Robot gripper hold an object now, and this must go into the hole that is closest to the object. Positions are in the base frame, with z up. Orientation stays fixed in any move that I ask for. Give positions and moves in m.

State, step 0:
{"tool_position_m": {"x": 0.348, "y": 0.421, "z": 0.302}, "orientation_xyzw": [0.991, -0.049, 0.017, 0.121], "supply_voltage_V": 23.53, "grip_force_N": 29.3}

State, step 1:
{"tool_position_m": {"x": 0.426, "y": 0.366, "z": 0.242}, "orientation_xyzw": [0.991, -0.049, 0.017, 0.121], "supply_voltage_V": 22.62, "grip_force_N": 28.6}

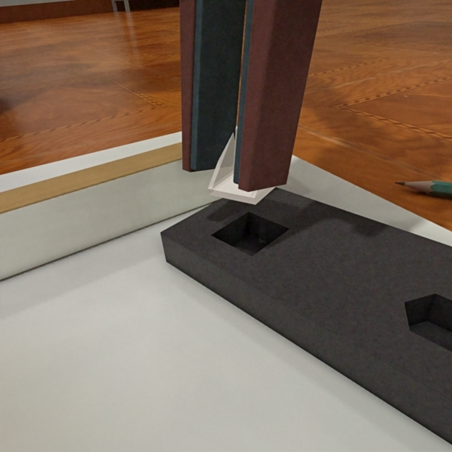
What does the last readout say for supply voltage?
22.62 V

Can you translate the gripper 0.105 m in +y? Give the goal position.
{"x": 0.426, "y": 0.471, "z": 0.242}
